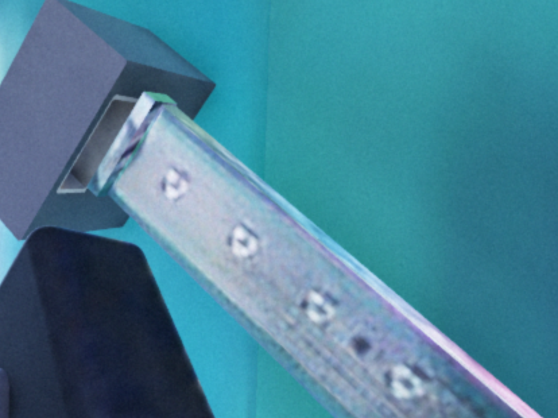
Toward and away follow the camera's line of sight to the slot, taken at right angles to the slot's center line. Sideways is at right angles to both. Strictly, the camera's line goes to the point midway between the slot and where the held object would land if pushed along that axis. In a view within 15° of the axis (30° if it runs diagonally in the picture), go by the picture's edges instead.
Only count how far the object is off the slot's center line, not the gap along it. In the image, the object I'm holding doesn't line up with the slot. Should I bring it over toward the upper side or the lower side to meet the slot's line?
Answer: lower
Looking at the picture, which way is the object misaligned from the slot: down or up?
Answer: Up
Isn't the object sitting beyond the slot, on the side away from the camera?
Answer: No
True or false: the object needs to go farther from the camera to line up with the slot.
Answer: True
